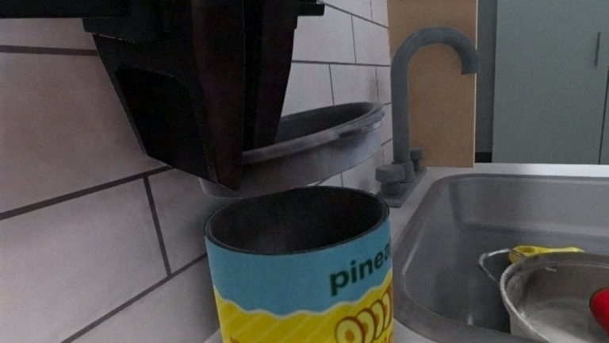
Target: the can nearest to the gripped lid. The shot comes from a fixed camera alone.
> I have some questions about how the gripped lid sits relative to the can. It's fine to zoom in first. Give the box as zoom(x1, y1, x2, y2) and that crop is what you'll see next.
zoom(160, 43, 460, 343)
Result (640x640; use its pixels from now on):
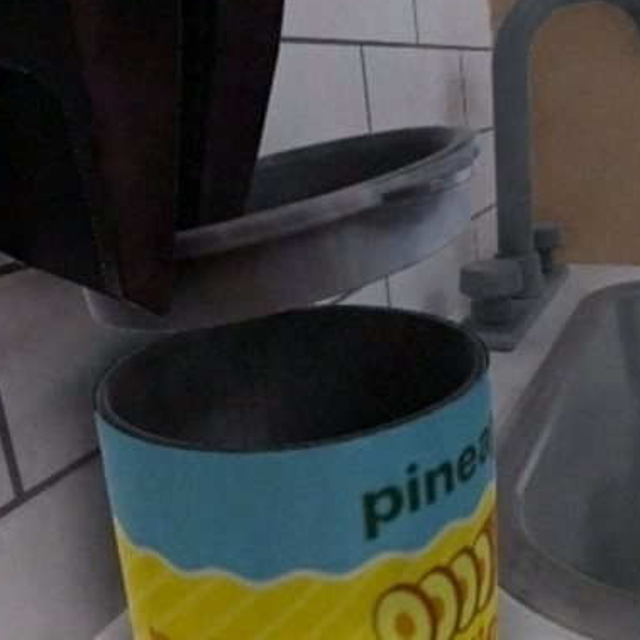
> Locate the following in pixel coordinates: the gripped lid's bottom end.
(279, 253)
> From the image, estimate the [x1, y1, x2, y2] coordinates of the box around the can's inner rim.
[106, 308, 474, 446]
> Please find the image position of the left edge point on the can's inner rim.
(107, 380)
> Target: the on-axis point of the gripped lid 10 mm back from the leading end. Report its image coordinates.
(263, 191)
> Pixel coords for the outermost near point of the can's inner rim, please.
(299, 442)
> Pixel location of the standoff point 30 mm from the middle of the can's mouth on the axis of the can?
(271, 179)
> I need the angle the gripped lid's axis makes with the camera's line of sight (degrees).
77 degrees
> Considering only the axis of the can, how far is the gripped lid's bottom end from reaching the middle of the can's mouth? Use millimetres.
18.8 mm
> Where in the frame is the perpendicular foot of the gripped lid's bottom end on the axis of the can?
(278, 249)
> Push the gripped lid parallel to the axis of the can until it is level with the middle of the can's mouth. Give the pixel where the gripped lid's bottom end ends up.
(292, 366)
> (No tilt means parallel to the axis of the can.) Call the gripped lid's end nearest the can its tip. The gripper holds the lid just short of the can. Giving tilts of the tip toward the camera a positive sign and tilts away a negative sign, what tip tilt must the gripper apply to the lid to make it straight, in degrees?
+2°
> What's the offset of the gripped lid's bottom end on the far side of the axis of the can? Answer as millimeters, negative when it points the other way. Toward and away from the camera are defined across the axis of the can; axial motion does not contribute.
-3.2
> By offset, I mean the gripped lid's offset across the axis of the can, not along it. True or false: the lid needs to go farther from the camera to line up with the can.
True
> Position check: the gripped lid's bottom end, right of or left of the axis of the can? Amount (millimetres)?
Right, 0.1 mm
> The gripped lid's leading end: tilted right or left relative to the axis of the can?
Right
